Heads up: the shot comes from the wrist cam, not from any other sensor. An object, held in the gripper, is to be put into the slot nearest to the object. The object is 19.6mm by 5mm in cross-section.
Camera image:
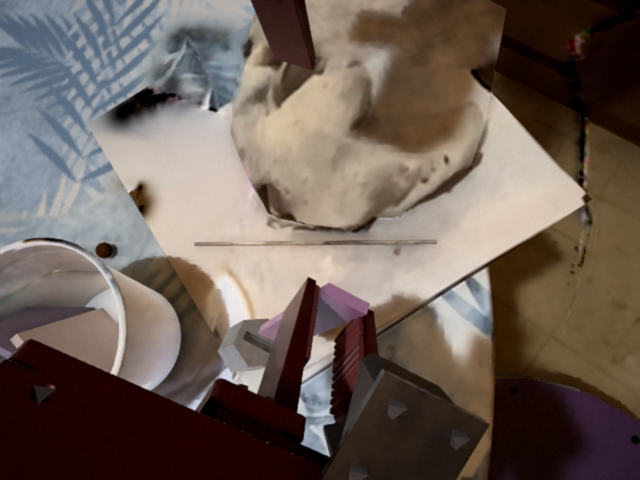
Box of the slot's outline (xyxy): [242, 330, 274, 353]
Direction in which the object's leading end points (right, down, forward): [-0.38, 0.33, 0.87]
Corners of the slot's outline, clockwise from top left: (246, 330), (274, 344), (270, 353), (242, 339)
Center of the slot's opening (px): (258, 342)
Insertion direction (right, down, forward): [-0.46, 0.34, 0.82]
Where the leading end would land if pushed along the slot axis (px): (256, 344)
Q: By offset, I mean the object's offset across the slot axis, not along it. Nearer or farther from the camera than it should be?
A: nearer
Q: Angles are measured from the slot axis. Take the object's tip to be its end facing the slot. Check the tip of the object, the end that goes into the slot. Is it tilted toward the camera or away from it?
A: Away from it
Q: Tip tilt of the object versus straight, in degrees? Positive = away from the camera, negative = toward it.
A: +5°
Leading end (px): (274, 336)
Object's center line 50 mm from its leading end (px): (303, 321)
